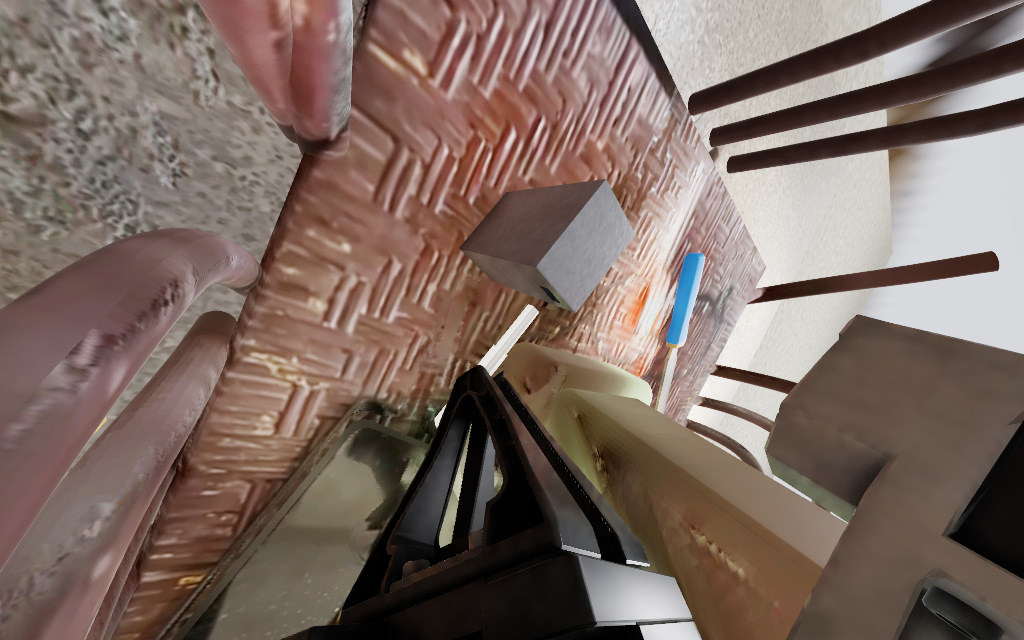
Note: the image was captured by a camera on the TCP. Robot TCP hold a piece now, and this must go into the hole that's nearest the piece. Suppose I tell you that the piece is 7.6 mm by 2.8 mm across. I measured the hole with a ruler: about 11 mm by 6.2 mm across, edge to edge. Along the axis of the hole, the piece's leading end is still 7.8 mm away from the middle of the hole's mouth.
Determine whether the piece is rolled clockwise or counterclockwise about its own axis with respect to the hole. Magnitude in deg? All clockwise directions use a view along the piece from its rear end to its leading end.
Unclear from this view: probably between 19 deg clockwise and 9 deg counterclockwise. I'd look again from closer, or from another side.
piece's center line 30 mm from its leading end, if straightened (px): (492, 361)
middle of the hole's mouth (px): (550, 294)
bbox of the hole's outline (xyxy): [539, 285, 561, 304]

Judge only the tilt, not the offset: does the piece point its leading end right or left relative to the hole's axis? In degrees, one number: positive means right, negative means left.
0
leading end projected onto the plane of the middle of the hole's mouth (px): (544, 294)
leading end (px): (534, 307)
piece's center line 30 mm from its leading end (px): (492, 360)
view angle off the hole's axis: 75 deg
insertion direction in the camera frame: [0.62, -0.78, 0.11]
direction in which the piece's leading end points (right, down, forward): [0.62, -0.78, 0.10]

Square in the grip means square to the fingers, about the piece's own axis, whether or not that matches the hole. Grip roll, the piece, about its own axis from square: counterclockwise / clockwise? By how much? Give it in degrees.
Hard to tell from this view: somewhere between 23 deg clockwise and 5 deg counterclockwise. I'd look again from closer, or from another side.

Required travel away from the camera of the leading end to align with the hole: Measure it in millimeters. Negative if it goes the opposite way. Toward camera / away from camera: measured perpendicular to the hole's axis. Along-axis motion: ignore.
-6

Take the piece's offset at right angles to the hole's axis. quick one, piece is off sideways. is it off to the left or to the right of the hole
to the left
